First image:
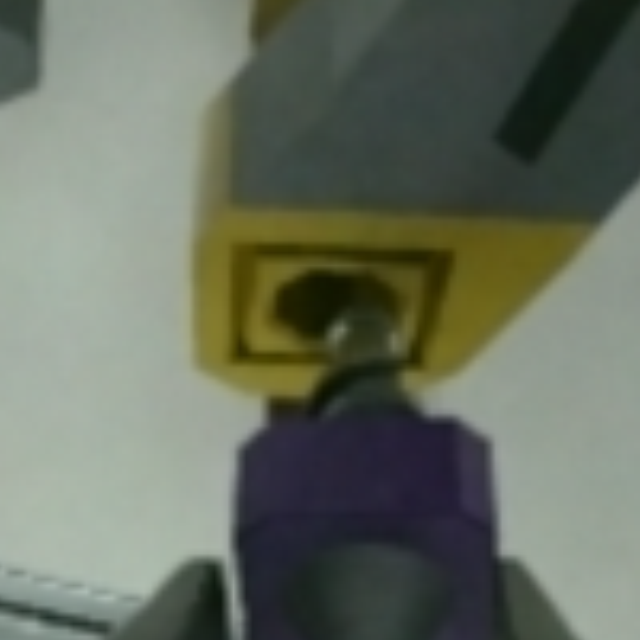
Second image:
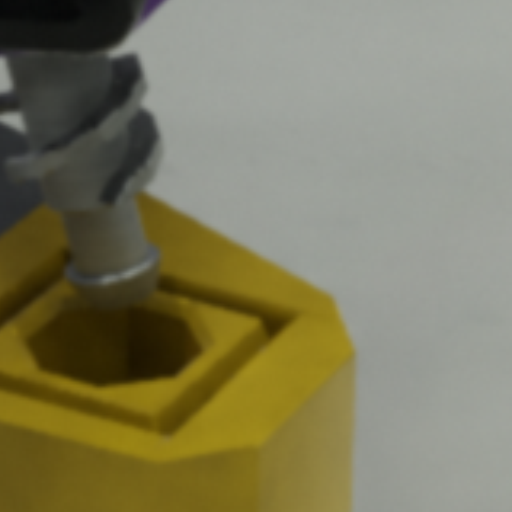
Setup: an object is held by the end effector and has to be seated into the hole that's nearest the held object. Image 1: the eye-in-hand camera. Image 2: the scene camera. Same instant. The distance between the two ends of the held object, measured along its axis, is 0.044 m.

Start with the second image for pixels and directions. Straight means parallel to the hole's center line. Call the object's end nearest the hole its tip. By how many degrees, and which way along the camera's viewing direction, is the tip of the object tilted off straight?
6° toward the camera
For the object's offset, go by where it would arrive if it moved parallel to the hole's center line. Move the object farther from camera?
No
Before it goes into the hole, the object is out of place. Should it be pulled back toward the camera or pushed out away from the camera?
Pulled back
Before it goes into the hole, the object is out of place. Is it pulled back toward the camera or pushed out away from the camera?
Pushed out
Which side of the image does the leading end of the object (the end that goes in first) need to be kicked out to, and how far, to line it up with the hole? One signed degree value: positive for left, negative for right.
13°
